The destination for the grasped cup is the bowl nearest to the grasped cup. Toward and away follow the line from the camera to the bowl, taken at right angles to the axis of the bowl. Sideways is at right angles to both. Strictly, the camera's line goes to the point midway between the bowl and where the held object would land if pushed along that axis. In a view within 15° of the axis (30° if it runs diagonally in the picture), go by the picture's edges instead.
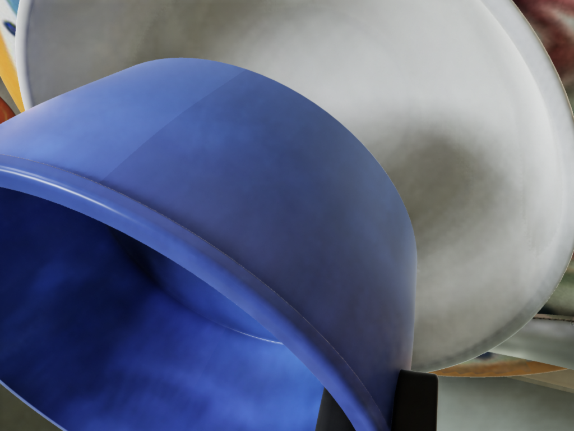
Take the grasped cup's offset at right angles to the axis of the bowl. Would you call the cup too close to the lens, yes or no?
No
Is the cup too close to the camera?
No.
